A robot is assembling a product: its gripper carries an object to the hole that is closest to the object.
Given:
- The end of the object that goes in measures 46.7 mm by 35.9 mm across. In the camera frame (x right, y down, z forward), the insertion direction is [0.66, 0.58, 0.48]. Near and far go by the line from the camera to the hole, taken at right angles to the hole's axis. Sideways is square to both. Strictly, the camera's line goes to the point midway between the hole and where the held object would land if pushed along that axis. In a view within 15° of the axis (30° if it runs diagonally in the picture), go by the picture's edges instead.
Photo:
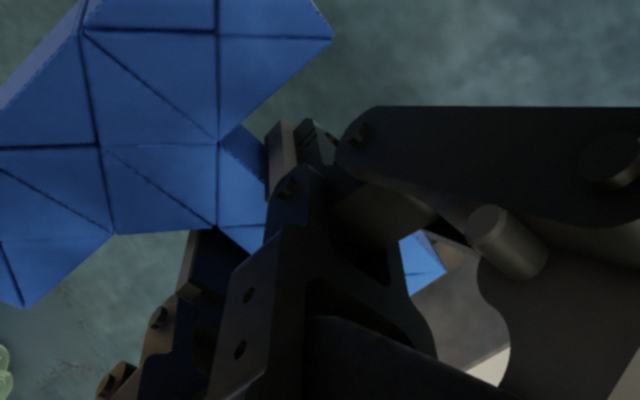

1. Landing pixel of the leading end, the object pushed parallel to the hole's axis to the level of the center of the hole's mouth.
(420, 282)
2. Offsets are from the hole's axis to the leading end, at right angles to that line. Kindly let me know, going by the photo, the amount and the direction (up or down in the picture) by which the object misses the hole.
Down, 6.1 mm
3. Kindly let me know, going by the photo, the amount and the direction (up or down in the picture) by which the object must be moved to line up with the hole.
Up, 6.1 mm
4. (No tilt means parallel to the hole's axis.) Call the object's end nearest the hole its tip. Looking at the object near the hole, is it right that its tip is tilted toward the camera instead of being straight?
No
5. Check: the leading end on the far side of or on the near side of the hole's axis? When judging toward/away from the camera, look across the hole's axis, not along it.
near side
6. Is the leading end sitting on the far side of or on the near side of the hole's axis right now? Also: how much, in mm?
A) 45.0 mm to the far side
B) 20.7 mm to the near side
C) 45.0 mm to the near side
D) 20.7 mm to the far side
B
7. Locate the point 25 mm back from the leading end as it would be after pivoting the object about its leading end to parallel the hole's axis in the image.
(338, 208)
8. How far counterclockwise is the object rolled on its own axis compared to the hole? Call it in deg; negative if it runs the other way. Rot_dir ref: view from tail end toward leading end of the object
+3.7
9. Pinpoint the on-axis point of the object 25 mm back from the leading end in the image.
(342, 214)
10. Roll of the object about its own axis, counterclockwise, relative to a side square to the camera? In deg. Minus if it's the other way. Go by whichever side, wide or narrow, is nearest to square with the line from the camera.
-18.4
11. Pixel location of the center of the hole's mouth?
(404, 246)
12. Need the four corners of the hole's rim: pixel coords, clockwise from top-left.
(356, 234), (428, 182), (466, 261), (376, 319)
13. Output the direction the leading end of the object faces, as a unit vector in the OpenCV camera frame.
[0.61, 0.50, 0.62]
